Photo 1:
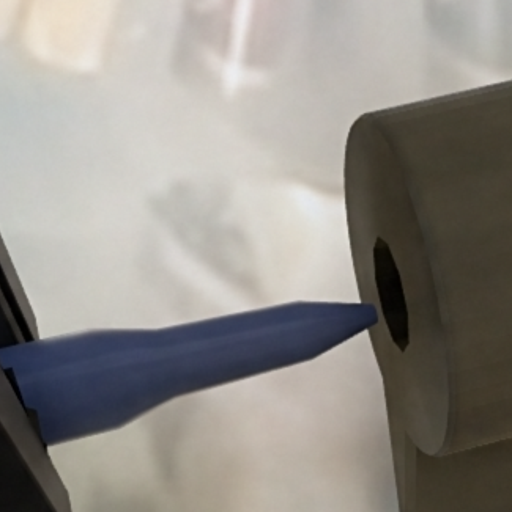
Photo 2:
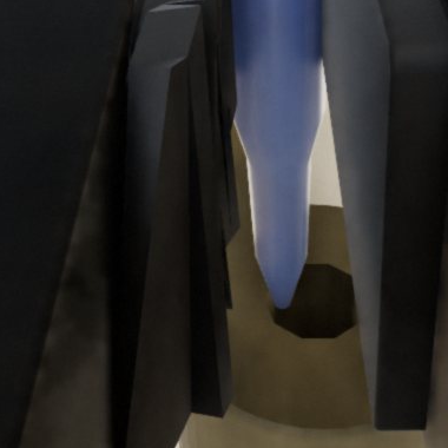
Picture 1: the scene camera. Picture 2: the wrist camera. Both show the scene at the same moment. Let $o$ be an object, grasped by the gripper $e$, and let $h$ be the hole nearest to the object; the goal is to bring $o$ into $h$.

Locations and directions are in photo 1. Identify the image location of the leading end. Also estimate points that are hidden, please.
[374, 313]
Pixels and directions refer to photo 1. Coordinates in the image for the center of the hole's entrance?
[390, 295]
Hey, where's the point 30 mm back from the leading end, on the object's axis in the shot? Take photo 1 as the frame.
[76, 385]
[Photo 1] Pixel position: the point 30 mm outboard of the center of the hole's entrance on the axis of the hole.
[112, 364]
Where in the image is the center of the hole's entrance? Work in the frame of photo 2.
[315, 299]
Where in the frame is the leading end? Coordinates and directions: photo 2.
[282, 302]
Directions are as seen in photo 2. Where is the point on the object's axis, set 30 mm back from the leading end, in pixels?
[277, 88]
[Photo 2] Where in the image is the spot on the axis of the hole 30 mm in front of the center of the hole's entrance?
[318, 90]
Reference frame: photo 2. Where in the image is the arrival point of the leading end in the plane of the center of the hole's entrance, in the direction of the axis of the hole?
[282, 322]
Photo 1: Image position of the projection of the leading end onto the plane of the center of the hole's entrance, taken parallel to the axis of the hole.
[405, 306]
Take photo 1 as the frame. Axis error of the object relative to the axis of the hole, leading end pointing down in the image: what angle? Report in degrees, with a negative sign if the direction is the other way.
0
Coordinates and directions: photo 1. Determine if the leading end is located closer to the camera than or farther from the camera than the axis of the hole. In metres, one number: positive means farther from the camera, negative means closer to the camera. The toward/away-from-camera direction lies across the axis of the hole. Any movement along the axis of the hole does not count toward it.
-0.0053
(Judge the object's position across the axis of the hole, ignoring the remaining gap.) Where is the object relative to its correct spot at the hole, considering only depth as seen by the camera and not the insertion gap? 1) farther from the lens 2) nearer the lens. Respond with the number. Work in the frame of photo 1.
2
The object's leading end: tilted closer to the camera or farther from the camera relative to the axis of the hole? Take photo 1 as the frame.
Farther
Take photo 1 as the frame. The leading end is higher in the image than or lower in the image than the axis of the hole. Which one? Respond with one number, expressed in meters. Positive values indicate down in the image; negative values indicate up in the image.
0.0014
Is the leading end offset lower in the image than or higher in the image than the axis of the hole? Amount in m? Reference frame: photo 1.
Lower, 0.0014 m
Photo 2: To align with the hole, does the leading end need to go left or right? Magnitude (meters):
Right, 0.0040 m
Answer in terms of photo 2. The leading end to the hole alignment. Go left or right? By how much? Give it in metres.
Right, 0.0040 m
